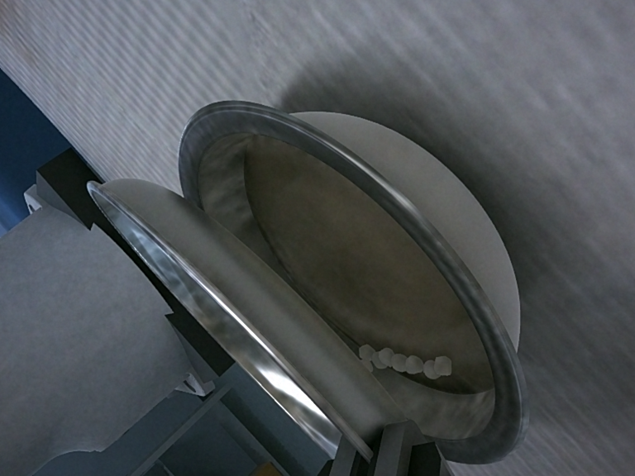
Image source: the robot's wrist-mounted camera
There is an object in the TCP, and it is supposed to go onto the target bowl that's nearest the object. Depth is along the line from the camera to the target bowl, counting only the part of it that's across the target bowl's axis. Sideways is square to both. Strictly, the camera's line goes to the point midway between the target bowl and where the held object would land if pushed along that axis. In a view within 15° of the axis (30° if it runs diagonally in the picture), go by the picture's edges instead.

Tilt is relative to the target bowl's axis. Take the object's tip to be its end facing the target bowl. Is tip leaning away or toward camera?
toward

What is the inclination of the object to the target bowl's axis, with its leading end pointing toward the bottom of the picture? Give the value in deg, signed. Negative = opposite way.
-0.8

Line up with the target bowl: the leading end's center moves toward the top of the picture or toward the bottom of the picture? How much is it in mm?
0.6 mm down

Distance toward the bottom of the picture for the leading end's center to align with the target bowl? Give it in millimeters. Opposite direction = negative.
0.6

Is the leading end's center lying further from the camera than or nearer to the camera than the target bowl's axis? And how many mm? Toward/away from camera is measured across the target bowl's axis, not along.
0.1 mm further
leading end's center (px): (293, 329)
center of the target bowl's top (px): (326, 300)
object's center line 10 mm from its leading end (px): (269, 353)
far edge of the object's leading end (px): (279, 342)
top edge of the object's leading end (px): (162, 194)
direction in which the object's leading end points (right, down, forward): [0.70, -0.67, 0.24]
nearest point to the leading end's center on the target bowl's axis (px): (294, 330)
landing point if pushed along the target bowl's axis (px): (325, 298)
